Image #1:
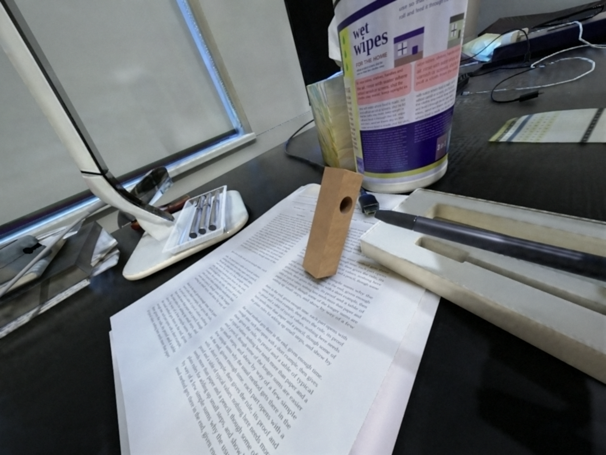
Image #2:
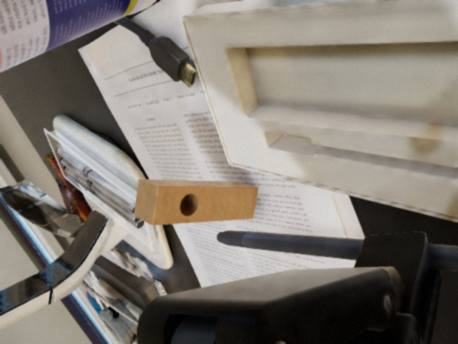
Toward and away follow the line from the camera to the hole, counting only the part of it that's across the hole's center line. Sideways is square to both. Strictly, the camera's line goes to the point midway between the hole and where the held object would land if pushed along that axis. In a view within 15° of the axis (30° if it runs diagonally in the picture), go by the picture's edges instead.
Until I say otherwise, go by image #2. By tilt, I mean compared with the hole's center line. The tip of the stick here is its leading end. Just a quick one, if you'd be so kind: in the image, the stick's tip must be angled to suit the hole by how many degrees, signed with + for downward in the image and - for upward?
-12°

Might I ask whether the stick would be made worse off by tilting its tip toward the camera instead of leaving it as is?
No

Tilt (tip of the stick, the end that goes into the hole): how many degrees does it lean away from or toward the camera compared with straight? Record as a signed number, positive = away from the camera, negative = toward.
7°

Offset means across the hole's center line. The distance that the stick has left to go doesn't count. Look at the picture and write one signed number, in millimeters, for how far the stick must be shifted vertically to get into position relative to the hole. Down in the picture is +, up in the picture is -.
-10 mm
